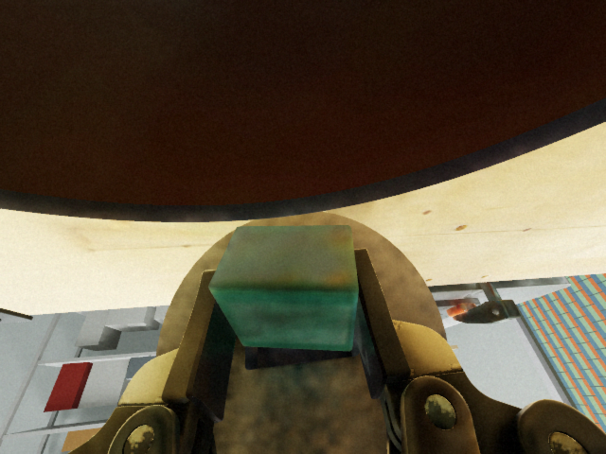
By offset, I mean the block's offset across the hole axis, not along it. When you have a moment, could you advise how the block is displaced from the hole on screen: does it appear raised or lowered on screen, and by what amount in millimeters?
Raised, 0.9 mm
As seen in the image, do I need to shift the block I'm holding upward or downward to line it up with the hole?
downward
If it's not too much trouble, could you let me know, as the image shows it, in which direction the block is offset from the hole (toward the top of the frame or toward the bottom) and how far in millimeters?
Toward the top of the frame, 0.9 mm
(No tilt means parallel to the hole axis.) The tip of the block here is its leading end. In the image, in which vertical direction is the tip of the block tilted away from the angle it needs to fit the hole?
Down
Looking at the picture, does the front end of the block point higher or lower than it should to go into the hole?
lower
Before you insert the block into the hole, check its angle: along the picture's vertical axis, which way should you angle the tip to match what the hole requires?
Up
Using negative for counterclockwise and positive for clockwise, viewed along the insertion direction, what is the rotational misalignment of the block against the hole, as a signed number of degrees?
+9.8°
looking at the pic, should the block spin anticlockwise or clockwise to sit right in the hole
anticlockwise
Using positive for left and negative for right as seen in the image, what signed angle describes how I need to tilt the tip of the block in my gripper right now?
1.8°
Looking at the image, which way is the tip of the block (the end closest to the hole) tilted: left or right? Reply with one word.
right
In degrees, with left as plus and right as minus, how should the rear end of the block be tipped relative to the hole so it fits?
-1.8°
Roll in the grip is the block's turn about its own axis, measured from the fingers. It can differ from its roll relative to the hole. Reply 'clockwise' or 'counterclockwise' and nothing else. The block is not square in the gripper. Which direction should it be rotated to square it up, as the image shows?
counterclockwise
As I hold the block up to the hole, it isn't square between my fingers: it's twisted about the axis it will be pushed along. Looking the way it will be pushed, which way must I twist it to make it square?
Counterclockwise
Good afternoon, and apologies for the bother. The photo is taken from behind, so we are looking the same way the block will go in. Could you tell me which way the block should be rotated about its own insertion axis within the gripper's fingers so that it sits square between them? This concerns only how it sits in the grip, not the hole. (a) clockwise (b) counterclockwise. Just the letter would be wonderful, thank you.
b
